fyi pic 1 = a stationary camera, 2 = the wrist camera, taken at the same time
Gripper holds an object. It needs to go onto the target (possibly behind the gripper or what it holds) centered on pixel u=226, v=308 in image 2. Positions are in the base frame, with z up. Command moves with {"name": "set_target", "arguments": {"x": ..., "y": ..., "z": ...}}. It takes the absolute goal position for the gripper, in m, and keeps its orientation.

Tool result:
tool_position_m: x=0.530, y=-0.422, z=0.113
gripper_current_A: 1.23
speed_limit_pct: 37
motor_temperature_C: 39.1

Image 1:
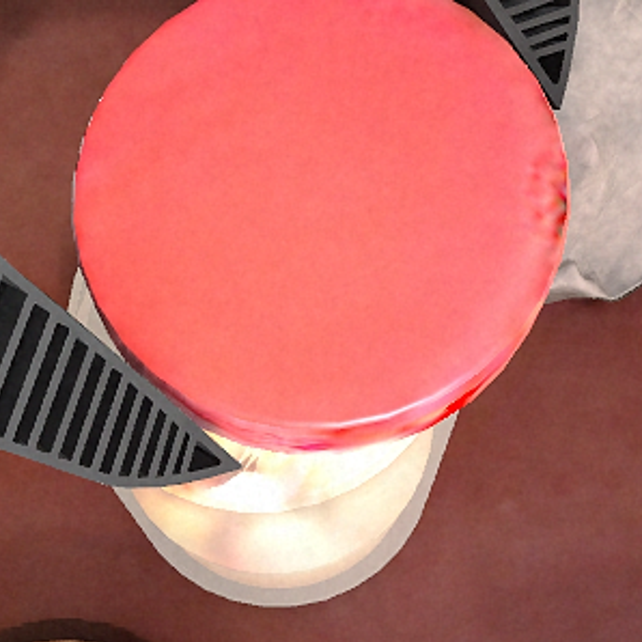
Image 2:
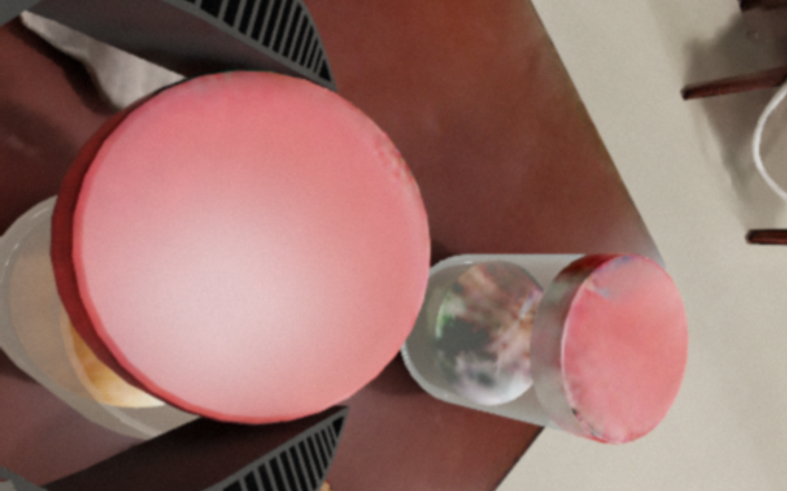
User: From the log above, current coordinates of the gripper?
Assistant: x=0.530, y=-0.422, z=0.113
